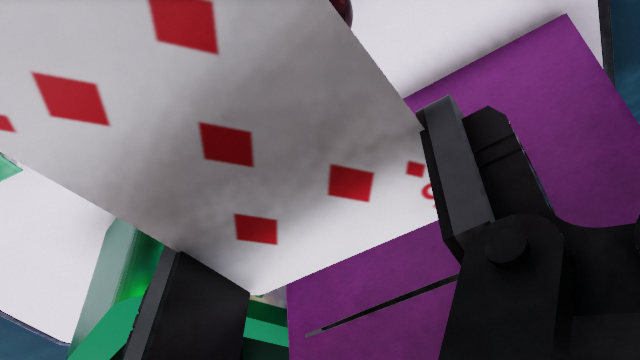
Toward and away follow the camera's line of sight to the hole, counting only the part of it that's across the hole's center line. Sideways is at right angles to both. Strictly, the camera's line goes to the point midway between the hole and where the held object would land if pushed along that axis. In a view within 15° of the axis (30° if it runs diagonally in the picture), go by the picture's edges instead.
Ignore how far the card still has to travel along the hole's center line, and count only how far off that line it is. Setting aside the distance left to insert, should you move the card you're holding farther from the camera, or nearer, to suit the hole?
Farther
